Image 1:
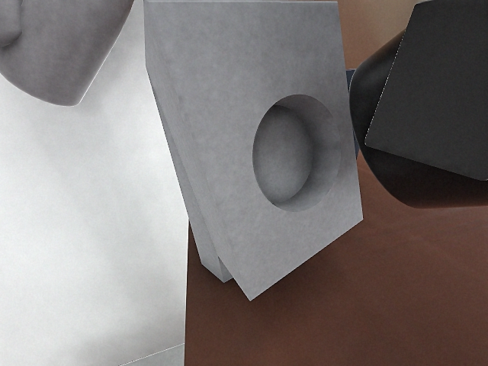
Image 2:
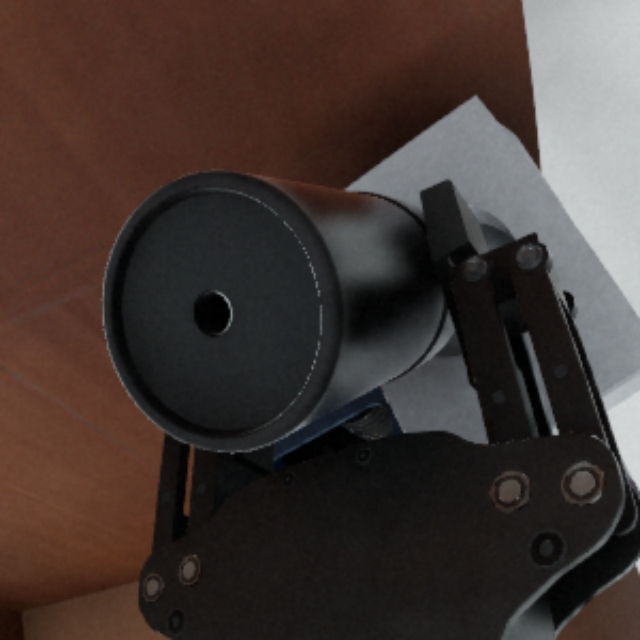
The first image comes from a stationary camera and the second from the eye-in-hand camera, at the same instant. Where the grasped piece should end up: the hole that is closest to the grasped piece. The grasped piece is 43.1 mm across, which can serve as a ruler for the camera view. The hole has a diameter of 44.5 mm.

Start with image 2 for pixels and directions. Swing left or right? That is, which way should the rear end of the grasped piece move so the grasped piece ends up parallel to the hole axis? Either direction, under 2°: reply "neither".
Left
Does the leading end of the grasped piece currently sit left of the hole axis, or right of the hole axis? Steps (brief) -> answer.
Leading end at (378, 286), hole at (445, 278)
Gap along the axis ≈ 27.2 mm
Pushed straight in, it lands at (417, 310)
Its miss has a component of 28.3 px left
Scale that way ≈ 3.39 px/mm
Offset = 28.3 / 3.39 = 8.3 mm
Answer: Left
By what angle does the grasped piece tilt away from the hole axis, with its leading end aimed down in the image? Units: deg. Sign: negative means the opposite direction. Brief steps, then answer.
Leading end at (378, 286)
50 mm back along its center line: (285, 301)
If it were straight, that would be at (262, 217)
The difference has a component of 82.7 px down in the image
At about 5.45 px/mm, that's 82.7 / 5.45 = 15.2 mm
Its rear end leans asin(15.2 / 50) = 18° that way, so its leading end points up in the image
Answer: -18
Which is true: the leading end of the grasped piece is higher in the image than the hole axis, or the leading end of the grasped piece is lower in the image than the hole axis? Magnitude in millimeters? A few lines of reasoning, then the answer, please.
Leading end at (378, 286), hole at (445, 278)
Gap along the axis ≈ 27.2 mm
Pushed straight in, it lands at (417, 310)
Its miss has a component of 28.9 px down in the image
Scale that way ≈ 3.46 px/mm
Offset = 28.9 / 3.46 = 8.4 mm
Answer: Lower, 8.4 mm
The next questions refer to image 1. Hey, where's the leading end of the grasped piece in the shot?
(401, 130)
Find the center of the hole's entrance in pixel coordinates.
(302, 155)
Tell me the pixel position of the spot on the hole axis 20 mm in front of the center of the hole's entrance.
(352, 155)
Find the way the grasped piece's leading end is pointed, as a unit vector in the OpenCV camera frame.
[-0.41, 0.19, 0.89]
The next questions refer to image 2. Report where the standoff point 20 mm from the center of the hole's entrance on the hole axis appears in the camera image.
(420, 257)
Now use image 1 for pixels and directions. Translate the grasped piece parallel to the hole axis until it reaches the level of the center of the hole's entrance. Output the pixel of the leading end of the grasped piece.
(321, 139)
